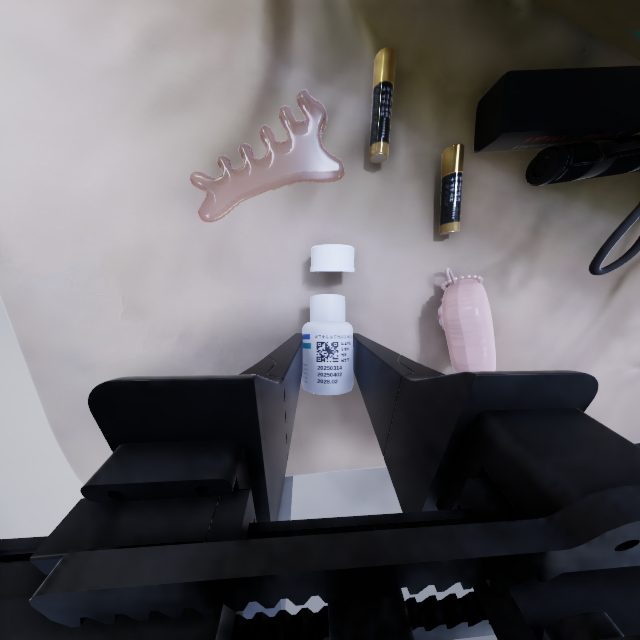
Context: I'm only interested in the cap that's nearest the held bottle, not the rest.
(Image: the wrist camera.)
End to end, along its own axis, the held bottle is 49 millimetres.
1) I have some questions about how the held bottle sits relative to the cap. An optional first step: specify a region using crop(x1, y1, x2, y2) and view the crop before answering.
crop(230, 240, 410, 420)
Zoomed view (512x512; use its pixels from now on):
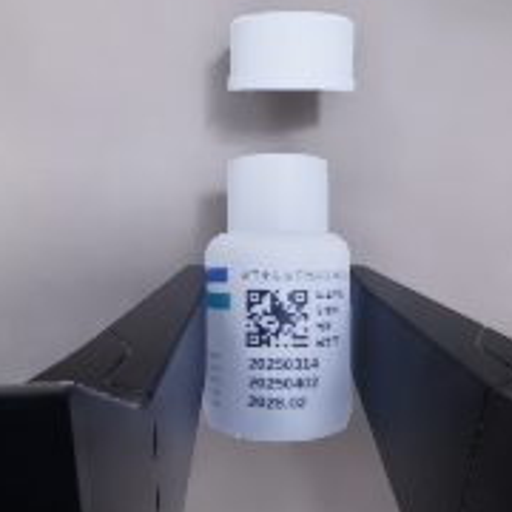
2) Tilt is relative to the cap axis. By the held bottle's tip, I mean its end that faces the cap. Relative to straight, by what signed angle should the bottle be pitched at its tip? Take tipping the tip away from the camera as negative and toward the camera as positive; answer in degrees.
+17°
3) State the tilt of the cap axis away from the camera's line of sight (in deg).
89°
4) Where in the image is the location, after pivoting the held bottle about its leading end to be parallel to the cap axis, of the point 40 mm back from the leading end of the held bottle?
[274, 357]
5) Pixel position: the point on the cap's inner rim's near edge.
[291, 89]
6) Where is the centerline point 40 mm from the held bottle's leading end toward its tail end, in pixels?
[277, 376]
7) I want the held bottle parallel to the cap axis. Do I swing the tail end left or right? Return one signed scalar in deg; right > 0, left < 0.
-1
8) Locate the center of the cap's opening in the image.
[290, 90]
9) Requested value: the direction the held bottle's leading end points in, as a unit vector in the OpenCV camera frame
[0.00, -1.00, 0.09]
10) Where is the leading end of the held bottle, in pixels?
[277, 164]
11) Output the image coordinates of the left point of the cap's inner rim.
[237, 90]
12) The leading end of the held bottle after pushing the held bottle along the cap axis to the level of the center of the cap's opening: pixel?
[278, 89]
